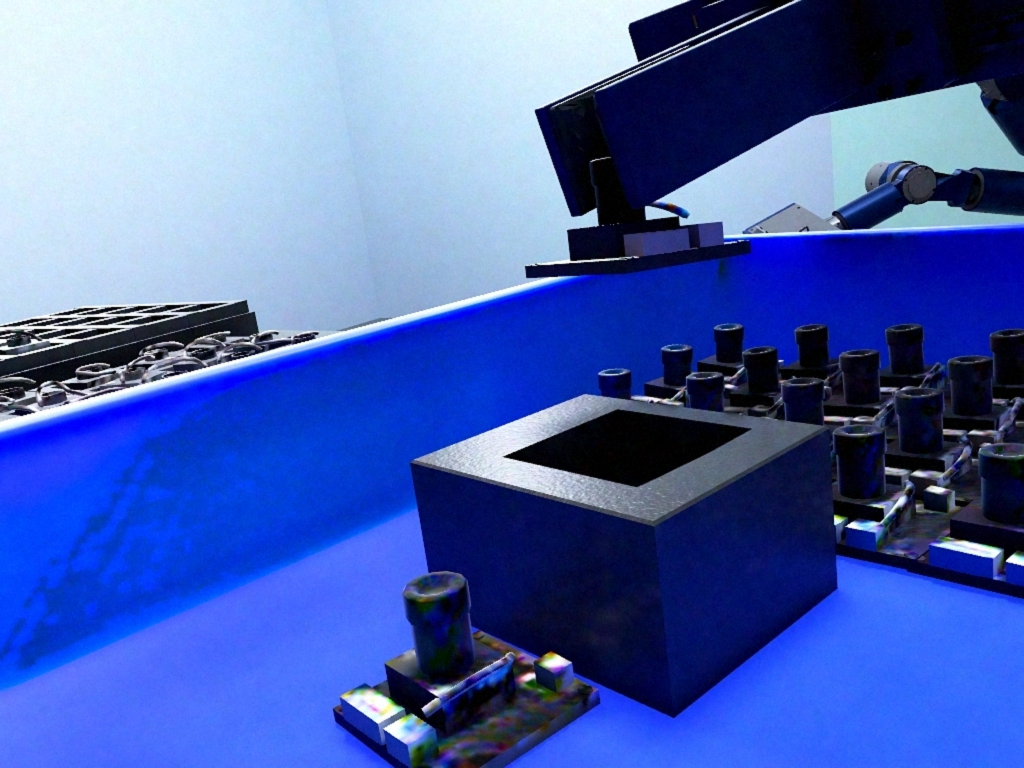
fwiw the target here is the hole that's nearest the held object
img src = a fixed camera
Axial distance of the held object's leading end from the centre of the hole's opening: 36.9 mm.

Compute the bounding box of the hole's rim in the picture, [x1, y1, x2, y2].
[501, 409, 755, 487]

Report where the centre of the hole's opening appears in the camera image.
(627, 443)

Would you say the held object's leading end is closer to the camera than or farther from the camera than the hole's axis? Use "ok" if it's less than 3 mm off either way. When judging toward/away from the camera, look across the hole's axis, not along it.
farther

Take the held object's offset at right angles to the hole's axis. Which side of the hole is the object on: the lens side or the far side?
the far side

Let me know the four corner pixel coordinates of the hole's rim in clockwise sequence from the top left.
(501, 456), (617, 409), (755, 429), (639, 487)

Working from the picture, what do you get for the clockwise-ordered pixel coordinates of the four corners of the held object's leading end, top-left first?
(526, 278), (642, 260), (751, 253), (626, 273)

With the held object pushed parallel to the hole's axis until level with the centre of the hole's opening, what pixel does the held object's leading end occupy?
(650, 414)

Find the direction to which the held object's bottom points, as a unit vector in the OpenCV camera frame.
[0.12, 0.98, 0.16]

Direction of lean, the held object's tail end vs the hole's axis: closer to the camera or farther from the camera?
farther

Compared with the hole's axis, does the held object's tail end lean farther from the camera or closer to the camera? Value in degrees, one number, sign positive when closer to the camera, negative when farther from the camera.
-4

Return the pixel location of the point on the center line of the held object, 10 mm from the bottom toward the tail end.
(631, 223)

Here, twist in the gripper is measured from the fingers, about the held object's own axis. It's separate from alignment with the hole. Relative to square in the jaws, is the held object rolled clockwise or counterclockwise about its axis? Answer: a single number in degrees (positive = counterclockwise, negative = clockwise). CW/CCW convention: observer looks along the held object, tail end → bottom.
-3

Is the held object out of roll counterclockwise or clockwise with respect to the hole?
clockwise
